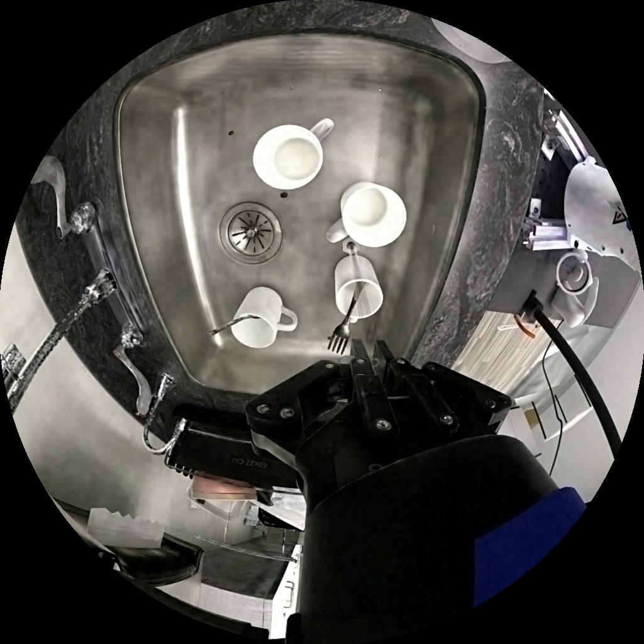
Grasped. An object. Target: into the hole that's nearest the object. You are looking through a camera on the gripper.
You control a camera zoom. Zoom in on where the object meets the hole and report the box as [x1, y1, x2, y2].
[300, 200, 400, 300]
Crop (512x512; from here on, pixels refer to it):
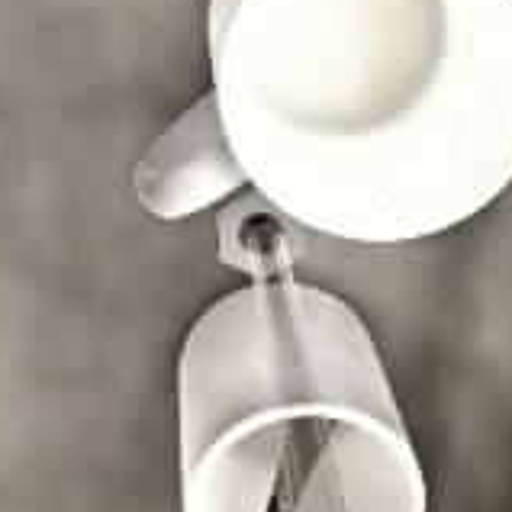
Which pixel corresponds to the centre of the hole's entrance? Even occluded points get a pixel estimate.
(261, 234)
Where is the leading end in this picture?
(265, 242)
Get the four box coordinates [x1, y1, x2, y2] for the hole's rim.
[238, 213, 283, 255]
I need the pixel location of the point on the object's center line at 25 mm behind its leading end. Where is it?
(272, 276)
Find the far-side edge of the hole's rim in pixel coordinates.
(266, 254)
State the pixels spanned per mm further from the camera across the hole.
3.3
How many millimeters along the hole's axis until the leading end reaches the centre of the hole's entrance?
Hard to tell at this size: roughly 0 to 21 mm. A closer look would help.
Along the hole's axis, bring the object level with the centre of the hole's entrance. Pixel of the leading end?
(264, 239)
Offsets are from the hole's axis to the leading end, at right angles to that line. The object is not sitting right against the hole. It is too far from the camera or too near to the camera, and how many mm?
Too far from the camera, by 1.9 mm.
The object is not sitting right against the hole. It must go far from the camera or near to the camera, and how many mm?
Near to the camera, by 1.9 mm.
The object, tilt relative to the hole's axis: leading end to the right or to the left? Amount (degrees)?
1° right
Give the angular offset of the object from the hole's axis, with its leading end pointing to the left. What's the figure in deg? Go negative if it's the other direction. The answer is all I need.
-1
